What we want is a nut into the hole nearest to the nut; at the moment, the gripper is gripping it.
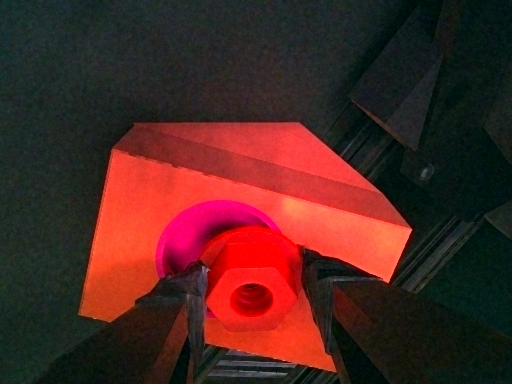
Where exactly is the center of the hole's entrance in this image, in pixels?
(222, 262)
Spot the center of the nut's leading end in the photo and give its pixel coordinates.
(249, 271)
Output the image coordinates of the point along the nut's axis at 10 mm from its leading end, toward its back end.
(251, 292)
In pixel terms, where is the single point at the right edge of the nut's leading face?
(303, 271)
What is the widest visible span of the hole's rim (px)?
120 px
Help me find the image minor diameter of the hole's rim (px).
106 px
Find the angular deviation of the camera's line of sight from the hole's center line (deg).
28°
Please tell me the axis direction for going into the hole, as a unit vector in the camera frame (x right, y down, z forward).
[-0.04, -0.34, 0.94]
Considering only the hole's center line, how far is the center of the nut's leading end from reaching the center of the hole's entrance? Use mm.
4 mm
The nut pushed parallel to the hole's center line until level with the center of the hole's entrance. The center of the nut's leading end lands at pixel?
(249, 266)
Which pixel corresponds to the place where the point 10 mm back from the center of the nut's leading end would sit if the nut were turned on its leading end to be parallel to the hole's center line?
(250, 288)
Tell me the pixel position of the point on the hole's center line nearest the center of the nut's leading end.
(222, 267)
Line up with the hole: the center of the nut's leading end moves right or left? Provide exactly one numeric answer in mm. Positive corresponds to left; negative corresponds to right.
9
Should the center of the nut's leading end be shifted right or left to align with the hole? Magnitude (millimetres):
left, 9 mm
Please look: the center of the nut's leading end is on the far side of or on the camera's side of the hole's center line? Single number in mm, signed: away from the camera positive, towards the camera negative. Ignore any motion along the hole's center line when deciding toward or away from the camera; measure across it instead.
1
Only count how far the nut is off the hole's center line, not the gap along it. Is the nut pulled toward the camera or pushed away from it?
pushed
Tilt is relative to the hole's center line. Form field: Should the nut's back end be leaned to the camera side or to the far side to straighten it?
The back end should be leaned 9° to the camera side.
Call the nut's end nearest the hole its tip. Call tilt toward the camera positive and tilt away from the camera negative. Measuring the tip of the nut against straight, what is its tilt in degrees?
+9°
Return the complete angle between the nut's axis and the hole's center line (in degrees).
9°
